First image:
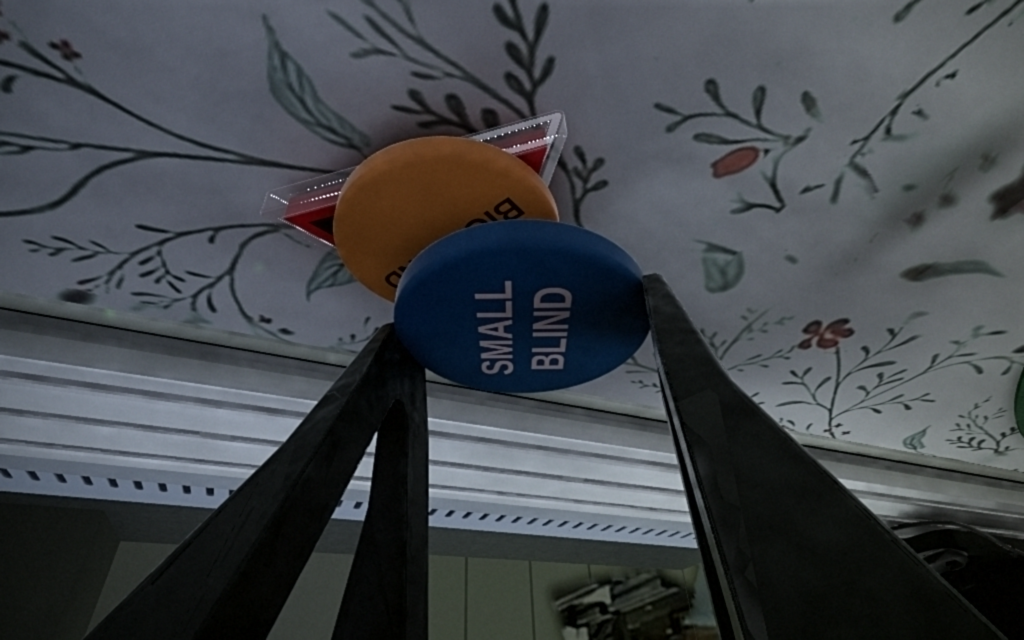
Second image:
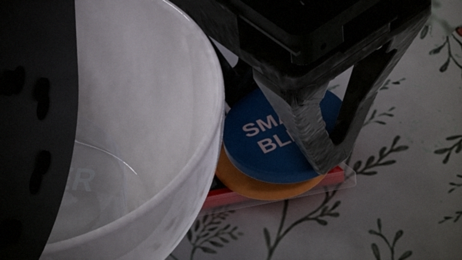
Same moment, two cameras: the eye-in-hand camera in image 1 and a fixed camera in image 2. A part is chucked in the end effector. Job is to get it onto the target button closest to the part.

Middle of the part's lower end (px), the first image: (522, 308)
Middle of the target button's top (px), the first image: (448, 248)
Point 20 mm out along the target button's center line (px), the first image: (445, 321)
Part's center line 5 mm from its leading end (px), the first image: (522, 329)
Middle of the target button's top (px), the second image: (271, 143)
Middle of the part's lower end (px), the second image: (287, 136)
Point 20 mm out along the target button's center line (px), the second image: (268, 108)
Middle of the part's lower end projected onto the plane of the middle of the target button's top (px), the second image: (290, 168)
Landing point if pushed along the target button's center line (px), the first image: (518, 242)

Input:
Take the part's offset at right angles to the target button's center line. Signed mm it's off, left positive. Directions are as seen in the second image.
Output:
-6.4 mm

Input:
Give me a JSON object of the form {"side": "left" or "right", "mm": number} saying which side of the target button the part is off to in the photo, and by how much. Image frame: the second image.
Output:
{"side": "right", "mm": 6.4}

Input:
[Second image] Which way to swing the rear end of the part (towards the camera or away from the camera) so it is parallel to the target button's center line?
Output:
Towards

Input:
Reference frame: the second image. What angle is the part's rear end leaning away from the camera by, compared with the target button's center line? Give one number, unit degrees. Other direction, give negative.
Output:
1.6

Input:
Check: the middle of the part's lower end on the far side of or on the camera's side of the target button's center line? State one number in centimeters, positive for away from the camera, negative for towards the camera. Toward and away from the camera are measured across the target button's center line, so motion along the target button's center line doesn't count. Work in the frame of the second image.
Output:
-1.37

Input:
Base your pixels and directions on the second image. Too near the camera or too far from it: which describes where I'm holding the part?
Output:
Too near the camera.

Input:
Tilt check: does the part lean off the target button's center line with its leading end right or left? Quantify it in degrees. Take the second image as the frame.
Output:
Right, 1.4°

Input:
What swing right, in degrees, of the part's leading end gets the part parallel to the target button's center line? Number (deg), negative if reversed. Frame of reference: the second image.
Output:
-1.4
